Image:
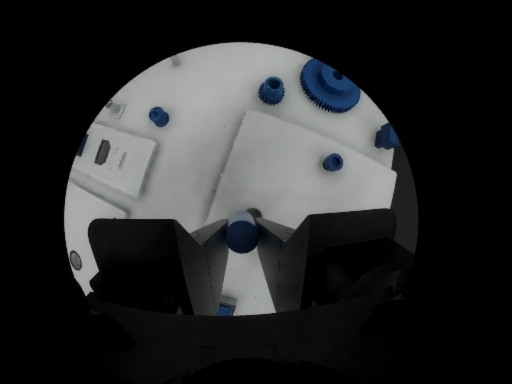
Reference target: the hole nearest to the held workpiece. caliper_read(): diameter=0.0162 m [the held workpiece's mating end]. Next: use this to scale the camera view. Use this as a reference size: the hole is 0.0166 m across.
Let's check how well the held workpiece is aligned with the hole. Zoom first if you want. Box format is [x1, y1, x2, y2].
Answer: [200, 180, 300, 280]
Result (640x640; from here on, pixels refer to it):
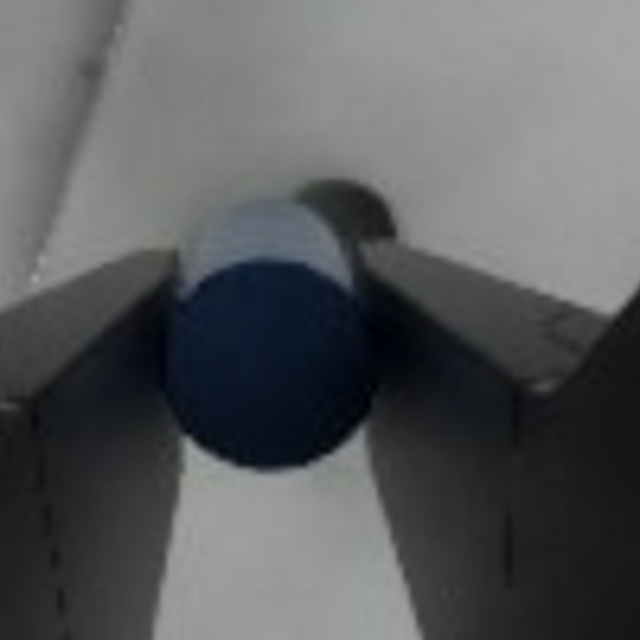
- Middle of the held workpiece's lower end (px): [270, 269]
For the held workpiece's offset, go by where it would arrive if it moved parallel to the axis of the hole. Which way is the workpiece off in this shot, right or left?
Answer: It's off to the left.
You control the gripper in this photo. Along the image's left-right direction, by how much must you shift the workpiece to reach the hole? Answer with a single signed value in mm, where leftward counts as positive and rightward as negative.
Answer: -7.5 mm
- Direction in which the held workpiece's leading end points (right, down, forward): [-0.07, 0.01, 1.00]
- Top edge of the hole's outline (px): [335, 179]
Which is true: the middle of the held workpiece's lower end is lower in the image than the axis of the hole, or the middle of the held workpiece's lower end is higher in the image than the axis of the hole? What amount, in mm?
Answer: 1.4 mm lower
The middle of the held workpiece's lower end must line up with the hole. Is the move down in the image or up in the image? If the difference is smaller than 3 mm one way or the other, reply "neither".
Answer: neither
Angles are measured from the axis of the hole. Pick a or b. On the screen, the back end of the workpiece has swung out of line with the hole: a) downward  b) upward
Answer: a
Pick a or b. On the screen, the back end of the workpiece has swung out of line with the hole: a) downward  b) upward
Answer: a
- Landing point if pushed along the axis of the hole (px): [270, 265]
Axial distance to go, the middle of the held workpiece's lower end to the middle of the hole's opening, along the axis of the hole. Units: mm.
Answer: Hard to tell from nearly end-on: roughly 0 to 13 mm. A side view would settle it.
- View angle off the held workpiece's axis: 8°
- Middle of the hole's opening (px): [335, 253]
